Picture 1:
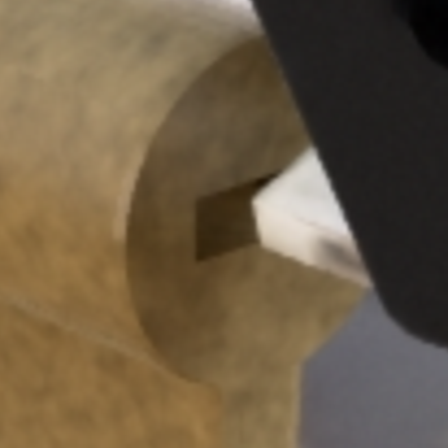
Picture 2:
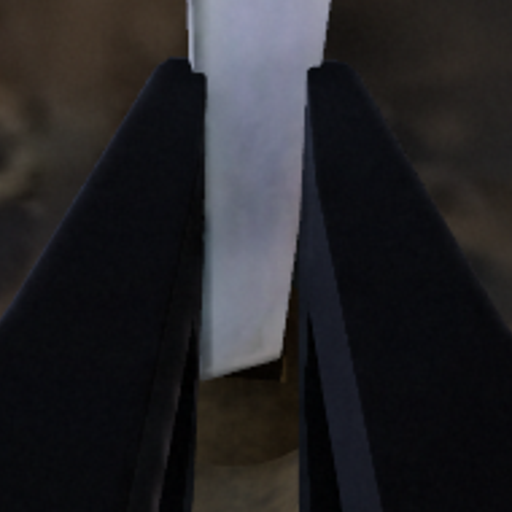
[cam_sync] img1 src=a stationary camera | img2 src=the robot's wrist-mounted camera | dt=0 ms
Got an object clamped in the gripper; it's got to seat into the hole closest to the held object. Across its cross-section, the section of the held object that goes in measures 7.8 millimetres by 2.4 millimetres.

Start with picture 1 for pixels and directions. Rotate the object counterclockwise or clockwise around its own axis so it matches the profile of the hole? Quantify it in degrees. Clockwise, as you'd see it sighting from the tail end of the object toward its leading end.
12° clockwise
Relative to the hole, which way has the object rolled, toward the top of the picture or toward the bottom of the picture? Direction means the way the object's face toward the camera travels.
Down
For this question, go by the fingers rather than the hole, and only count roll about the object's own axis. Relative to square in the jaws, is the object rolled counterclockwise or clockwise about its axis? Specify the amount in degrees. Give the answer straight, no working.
11° counterclockwise
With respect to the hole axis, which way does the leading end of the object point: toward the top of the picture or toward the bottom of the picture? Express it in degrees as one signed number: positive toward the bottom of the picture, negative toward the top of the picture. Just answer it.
+3
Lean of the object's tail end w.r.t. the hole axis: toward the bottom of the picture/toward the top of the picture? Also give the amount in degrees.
3° up
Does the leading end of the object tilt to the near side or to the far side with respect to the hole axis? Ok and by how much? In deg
2° to the near side
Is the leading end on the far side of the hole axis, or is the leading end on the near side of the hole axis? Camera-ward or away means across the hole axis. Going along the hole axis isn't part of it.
Near side
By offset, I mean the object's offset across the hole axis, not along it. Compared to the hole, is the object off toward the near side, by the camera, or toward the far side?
Toward the near side, 1.3 mm.
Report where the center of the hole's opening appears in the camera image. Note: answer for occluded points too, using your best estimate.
(265, 208)
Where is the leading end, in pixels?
(282, 188)
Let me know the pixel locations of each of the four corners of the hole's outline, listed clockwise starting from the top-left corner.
(194, 199), (335, 153), (335, 217), (194, 263)
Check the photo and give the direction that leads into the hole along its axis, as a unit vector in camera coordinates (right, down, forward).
[-0.63, -0.30, 0.72]
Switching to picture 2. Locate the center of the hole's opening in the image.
(228, 358)
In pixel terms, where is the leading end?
(237, 361)
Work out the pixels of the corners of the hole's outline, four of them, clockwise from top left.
(172, 335), (286, 344), (286, 382), (168, 372)
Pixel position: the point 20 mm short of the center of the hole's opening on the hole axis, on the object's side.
(255, 147)
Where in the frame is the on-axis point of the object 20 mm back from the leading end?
(248, 150)
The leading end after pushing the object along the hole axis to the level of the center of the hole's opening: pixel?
(234, 378)
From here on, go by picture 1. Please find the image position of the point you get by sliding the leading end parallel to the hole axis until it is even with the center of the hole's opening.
(256, 177)
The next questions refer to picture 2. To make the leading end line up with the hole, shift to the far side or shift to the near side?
Far side
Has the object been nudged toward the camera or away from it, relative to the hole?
Toward it
